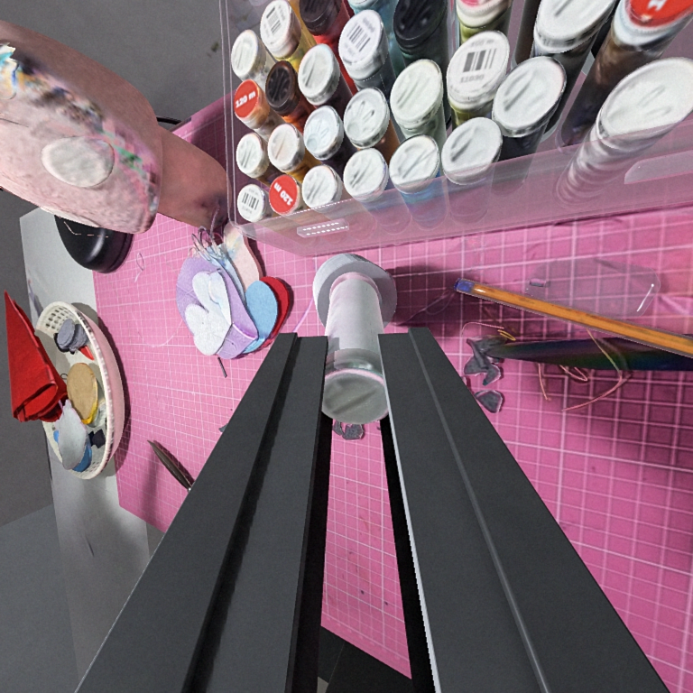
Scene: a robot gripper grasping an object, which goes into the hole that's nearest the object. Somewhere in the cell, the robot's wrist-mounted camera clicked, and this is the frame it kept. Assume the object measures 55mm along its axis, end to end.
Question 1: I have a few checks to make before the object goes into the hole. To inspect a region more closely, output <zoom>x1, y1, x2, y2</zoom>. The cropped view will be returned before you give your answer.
<zoom>270, 210, 500, 440</zoom>
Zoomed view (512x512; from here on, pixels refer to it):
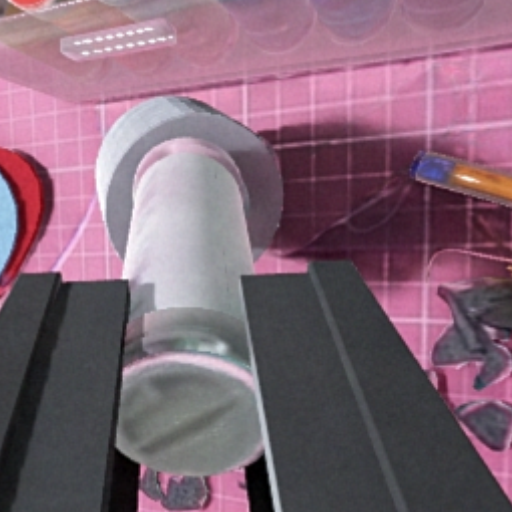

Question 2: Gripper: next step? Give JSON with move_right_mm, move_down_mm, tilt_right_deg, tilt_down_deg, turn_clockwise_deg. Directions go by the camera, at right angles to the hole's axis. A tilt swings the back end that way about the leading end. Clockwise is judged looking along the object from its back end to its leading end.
{"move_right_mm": 2.5, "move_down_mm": 5.5, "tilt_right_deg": 12, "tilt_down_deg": -8, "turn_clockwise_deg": 0}

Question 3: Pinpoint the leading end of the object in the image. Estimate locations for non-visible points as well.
[188, 188]

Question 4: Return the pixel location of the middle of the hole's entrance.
[196, 209]

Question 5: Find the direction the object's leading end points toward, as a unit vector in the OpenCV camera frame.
[0.03, -0.57, 0.82]

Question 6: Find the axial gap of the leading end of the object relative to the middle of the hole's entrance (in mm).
4.5

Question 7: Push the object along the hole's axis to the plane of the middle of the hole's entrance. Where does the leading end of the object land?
[183, 182]

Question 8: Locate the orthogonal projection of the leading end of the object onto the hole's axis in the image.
[201, 216]

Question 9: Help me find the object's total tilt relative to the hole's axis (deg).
14
